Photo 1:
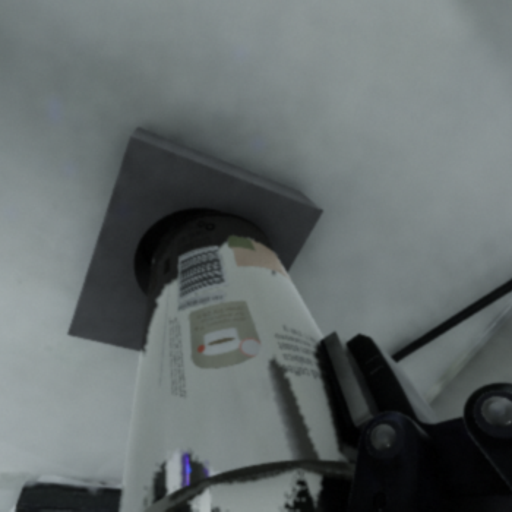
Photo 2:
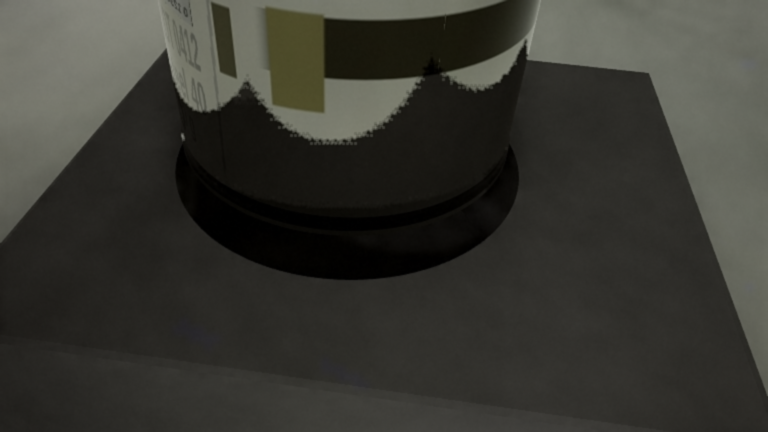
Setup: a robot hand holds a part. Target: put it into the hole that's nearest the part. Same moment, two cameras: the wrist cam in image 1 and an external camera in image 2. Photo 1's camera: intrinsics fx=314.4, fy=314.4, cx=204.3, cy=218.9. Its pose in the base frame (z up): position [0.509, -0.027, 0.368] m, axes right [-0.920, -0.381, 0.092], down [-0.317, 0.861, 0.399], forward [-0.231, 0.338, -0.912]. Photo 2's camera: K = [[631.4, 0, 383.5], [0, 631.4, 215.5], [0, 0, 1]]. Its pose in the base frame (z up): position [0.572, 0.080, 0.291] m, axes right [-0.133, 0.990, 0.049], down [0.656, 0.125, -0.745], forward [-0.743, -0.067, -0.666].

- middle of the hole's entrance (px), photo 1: x=197, y=266
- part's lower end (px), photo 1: x=213, y=269
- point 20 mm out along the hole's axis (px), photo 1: x=200, y=286
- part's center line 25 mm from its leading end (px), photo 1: x=218, y=295
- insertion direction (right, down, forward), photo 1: [-0.09, -0.40, 0.91]
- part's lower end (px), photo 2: x=348, y=124
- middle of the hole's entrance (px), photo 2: x=350, y=155
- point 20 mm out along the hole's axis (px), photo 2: x=351, y=74
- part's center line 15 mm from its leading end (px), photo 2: x=349, y=66
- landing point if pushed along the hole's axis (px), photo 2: x=348, y=130
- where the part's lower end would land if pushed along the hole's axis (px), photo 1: x=213, y=267
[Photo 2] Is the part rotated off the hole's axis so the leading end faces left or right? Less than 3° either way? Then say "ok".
ok
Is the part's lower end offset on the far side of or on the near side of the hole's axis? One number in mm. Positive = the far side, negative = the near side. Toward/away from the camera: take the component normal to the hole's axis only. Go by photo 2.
+10
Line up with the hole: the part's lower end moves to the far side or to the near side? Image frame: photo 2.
near side
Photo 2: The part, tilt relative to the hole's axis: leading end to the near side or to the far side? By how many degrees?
1° to the far side
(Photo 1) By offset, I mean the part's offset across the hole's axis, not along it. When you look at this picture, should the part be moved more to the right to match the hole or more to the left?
left
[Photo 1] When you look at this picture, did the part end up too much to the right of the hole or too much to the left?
right
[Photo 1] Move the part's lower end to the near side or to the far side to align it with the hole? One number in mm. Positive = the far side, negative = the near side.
-3
